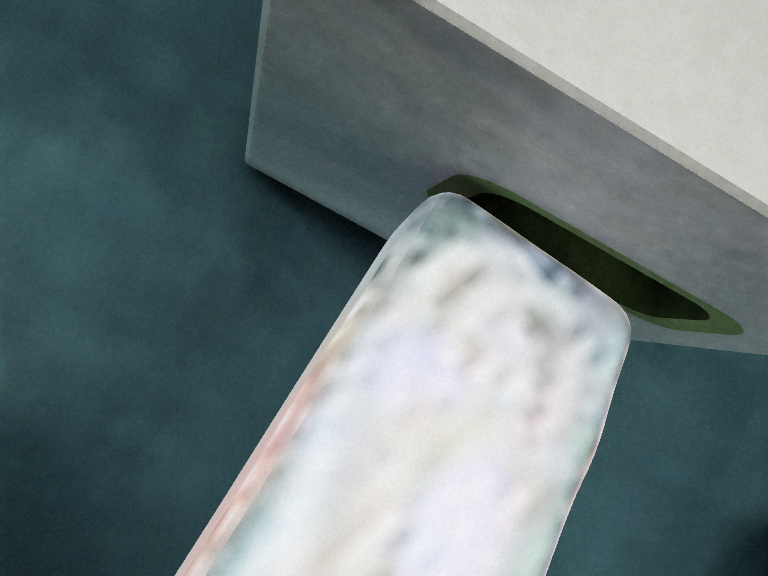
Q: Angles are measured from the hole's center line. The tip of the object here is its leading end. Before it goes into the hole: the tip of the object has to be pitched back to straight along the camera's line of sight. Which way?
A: Toward the lens
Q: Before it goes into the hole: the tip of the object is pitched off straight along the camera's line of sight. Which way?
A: Away from the lens
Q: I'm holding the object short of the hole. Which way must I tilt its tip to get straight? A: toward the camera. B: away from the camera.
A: A
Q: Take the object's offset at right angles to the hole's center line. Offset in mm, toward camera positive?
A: 1.8 mm
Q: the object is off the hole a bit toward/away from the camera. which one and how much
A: toward, 1.8 mm
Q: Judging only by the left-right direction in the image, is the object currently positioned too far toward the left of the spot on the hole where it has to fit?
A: Yes
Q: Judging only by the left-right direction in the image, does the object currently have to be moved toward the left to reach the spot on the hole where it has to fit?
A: No
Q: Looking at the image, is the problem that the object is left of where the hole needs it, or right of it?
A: It's left of it.
